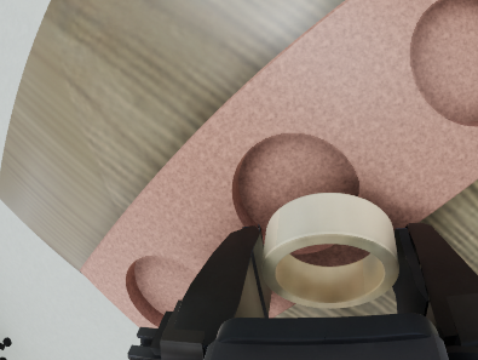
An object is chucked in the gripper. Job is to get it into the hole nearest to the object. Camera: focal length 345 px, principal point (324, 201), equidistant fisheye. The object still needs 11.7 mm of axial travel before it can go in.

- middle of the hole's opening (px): (295, 197)
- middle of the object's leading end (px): (330, 237)
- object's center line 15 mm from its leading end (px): (330, 277)
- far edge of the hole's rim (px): (288, 253)
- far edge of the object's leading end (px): (320, 272)
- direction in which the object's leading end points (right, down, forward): [0.00, -0.71, 0.70]
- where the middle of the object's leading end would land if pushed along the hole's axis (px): (330, 221)
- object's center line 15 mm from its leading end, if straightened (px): (329, 263)
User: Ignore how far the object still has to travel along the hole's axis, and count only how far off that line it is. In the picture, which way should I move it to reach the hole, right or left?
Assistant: left
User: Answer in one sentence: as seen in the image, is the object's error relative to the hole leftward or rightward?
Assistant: Its error is rightward.
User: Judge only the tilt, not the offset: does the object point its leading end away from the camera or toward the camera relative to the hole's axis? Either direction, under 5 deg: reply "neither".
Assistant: toward
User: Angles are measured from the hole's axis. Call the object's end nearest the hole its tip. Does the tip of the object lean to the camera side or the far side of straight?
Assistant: It leans to the camera side, by 22°.
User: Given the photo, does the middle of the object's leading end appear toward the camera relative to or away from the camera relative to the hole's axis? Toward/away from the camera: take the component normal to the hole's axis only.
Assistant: away
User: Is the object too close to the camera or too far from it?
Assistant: Too far
